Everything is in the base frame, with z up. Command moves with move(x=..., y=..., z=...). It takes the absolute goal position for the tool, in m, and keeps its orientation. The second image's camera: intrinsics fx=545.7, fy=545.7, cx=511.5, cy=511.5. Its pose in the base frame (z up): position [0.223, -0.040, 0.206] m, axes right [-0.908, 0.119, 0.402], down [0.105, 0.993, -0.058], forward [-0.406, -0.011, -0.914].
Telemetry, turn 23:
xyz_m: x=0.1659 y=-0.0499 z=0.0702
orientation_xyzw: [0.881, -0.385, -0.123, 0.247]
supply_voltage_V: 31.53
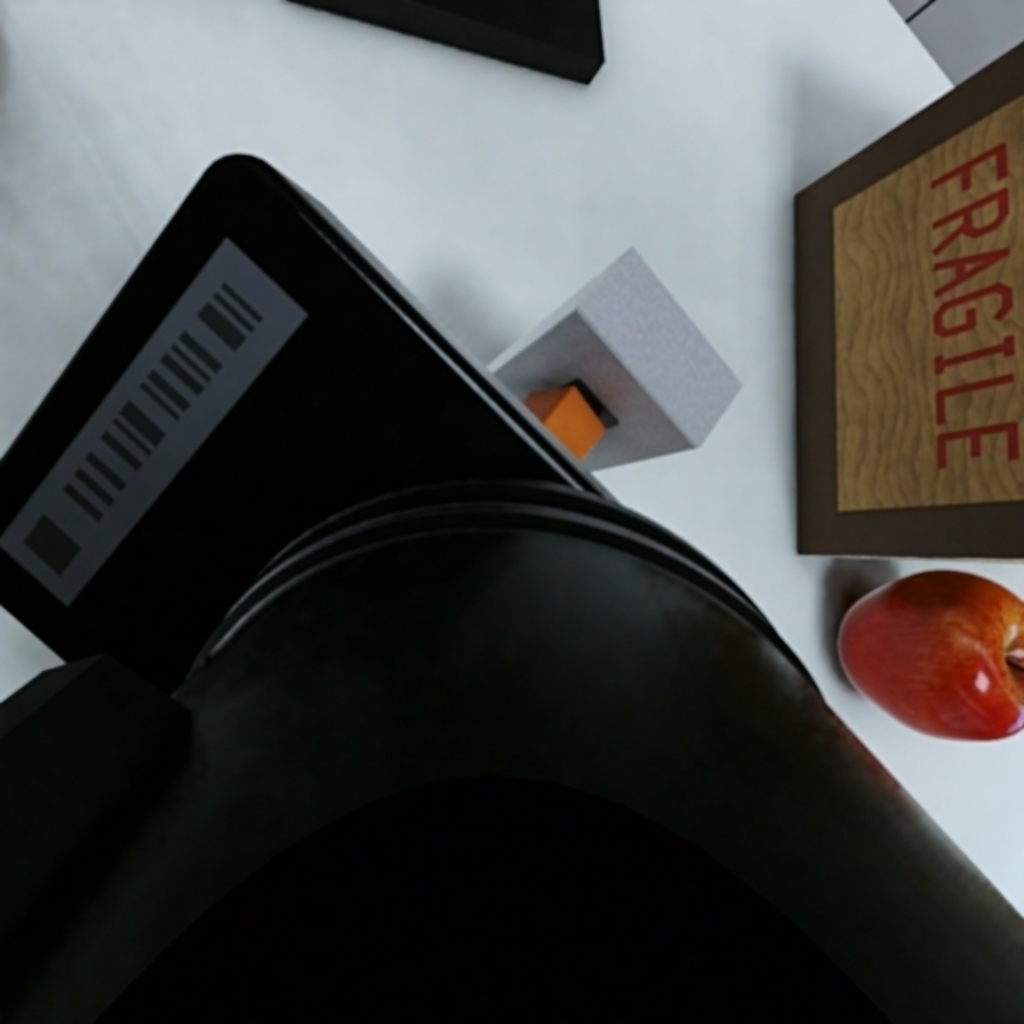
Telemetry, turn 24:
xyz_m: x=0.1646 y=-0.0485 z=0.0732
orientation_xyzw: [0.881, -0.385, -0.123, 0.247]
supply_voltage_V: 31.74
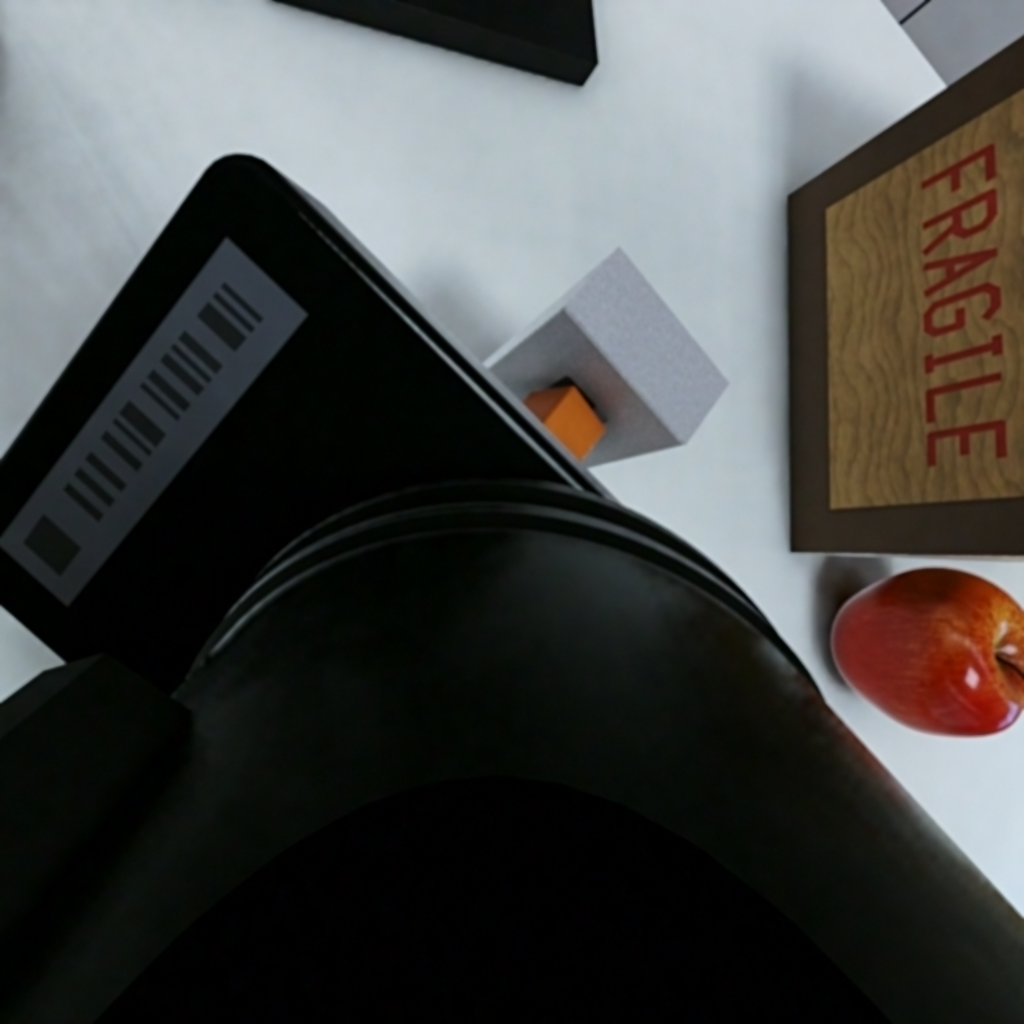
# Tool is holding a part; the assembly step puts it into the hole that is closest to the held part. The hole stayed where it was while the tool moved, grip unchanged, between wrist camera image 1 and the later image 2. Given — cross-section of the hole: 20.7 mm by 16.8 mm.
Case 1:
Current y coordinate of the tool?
-0.0485
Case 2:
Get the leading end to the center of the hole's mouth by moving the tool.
move(x=0.1625, y=-0.0496, z=0.0703)
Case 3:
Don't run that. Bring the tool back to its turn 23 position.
move(x=0.1659, y=-0.0499, z=0.0702)
